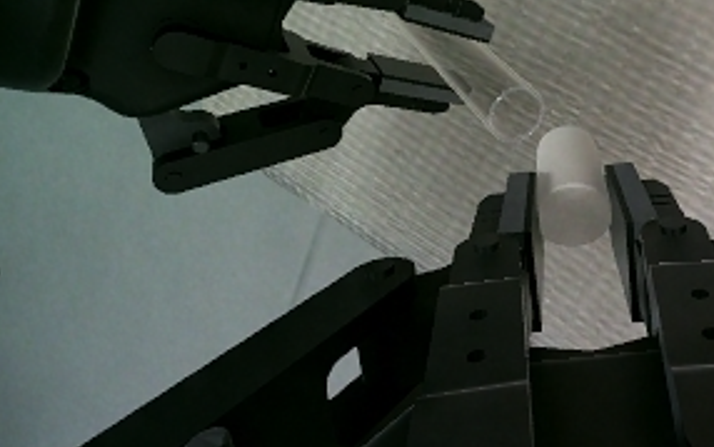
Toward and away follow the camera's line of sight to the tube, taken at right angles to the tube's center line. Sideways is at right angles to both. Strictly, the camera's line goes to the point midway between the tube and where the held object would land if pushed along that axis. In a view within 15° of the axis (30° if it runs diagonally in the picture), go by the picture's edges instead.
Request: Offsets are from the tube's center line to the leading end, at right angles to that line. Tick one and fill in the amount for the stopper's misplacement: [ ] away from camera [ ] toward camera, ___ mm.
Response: Toward camera, 4.9 mm
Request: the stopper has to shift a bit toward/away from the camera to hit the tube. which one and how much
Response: away, 4.9 mm
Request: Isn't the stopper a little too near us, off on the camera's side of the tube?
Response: Yes
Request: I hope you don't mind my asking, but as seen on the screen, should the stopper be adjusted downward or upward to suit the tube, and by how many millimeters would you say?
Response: Downward, 3.1 mm
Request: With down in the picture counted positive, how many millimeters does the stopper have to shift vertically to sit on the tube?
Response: 3.1 mm
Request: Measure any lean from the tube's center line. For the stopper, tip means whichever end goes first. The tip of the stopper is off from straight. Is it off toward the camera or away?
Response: away
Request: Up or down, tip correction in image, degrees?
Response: Down 21°
